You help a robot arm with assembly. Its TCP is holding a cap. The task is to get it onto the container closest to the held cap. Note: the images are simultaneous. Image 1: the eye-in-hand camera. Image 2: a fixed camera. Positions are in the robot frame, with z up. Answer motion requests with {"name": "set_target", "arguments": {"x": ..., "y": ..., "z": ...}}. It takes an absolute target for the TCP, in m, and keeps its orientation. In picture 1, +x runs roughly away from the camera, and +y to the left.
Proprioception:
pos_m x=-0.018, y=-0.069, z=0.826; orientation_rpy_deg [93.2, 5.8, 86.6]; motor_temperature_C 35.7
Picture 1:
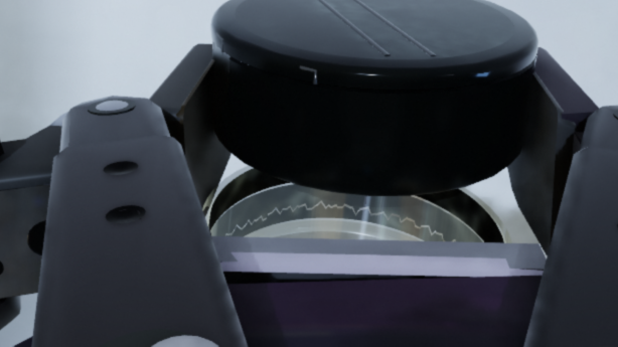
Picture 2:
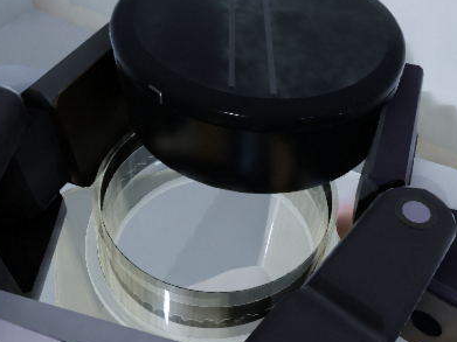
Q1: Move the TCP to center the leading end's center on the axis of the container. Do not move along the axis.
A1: {"name": "set_target", "arguments": {"x": -0.037, "y": -0.067, "z": 0.826}}
